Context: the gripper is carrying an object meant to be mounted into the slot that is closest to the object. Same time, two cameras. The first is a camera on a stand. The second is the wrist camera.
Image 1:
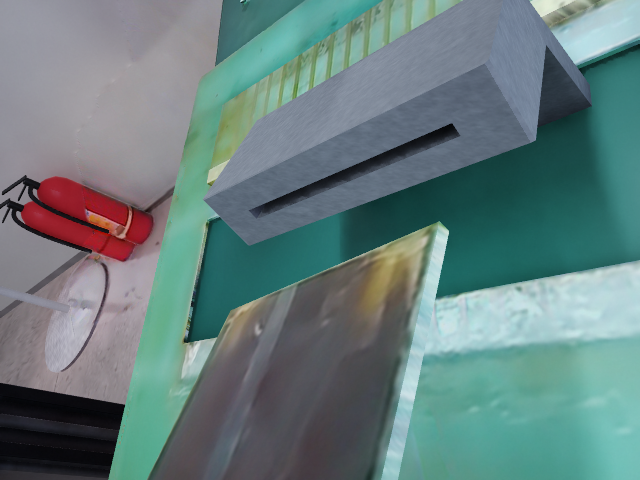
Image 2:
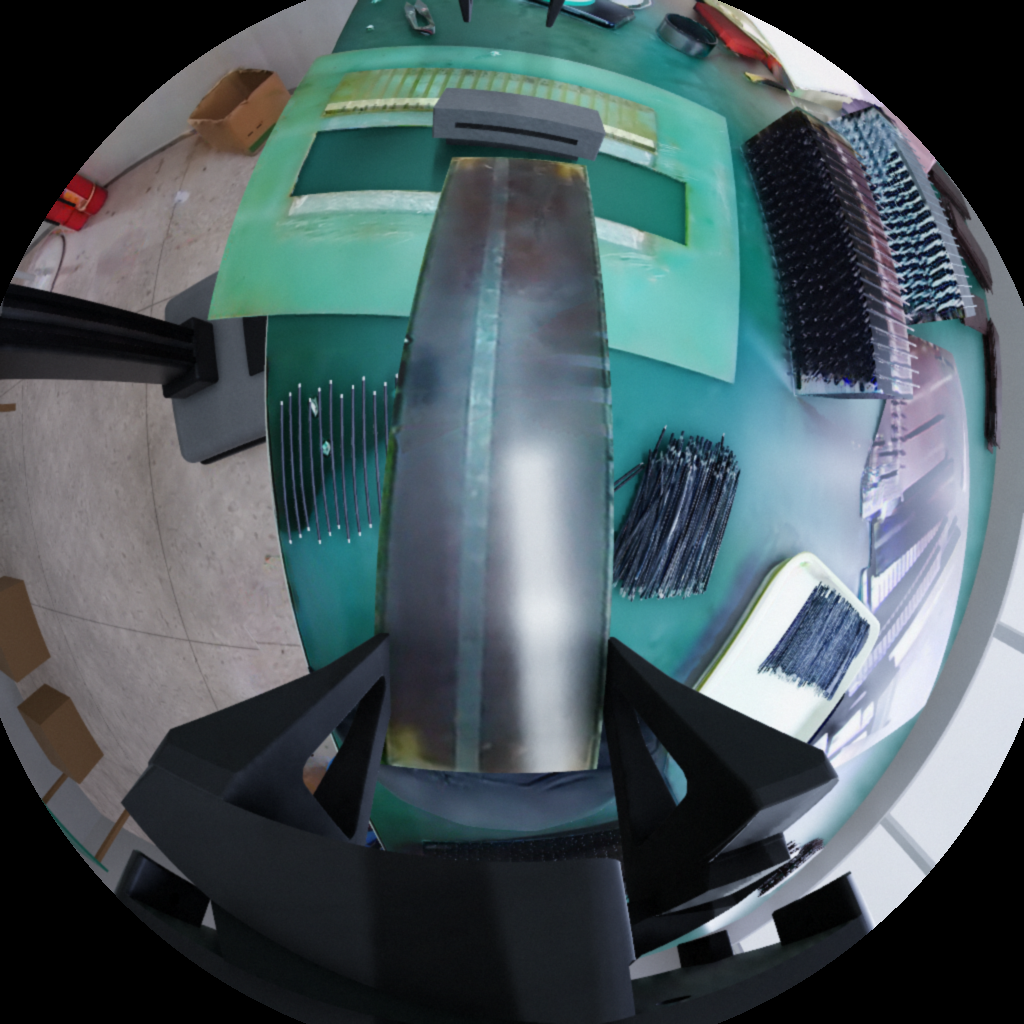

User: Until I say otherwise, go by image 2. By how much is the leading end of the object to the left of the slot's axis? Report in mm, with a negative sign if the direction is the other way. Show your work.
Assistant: Leading end at (519, 160), slot at (516, 131)
Gap along the axis ≈ 32.7 mm
Pushed straight in, it lands at (521, 138)
Its miss has a component of 5.4 px to the right
Scale that way ≈ 1.75 px/mm
Offset = 5.4 / 1.75 = 3.1 mm
Final answer: -3.1

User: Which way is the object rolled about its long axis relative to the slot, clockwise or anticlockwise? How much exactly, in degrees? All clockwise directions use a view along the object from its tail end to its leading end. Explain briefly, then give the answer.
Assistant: Across its leading end, its midline runs from (452, 159) to (585, 167)
Matched to the slot, that would run from (452, 153) to (584, 172)
So it's rolled about 6° anticlockwise
Final answer: Anticlockwise, 6 degrees

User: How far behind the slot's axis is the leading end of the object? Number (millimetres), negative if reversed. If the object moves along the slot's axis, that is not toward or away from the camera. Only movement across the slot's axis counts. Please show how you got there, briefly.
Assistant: Image 2: leading end at (519, 160), slot at (516, 131)
Image 1: leading end at (320, 277), slot at (338, 178)
Let g be the gap along the axis, d the offset away from image 2's camera, and s the offset to the right in image 2
s ≈ 3.1 mm
In image 2 it looks 17.2 mm out along the axis: 0.39 g + 0.92 d - 0.01 s = 17.2
In image 1 it looks 22.3 mm out along the axis: 0.69 g + 0.34 d - 0.63 s = 22.3
Solving: g = 32.8 mm, d = 4.8 mm
Final answer: 4.8

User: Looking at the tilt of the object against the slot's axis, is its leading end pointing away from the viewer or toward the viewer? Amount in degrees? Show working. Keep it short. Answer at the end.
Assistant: Leading end at (519, 160)
50 mm back along its center line: (515, 209)
If it were straight, that would be at (515, 207)
The difference has a component of 2.0 px away from the viewer
At about 1.68 px/mm, that's 2.0 / 1.68 = 1.2 mm
Its tail end leans asin(1.2 / 50) = 1° that way, so its leading end points toward the viewer
Final answer: Toward, 1 degree
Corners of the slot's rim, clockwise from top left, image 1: (248, 210), (452, 123), (460, 135), (256, 219)
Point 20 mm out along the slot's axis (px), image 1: (315, 230)
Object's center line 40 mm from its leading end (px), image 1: (256, 442)
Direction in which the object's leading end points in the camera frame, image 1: [0.30, -0.72, 0.63]
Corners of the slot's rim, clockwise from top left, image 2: (455, 122), (578, 140), (576, 145), (454, 127)
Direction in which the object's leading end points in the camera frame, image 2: [0.04, -0.99, 0.14]
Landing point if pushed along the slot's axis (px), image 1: (358, 186)

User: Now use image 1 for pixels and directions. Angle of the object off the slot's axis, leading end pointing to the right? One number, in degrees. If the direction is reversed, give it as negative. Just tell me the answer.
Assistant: -1

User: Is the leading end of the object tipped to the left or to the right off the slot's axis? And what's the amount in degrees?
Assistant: Left, 1 degree
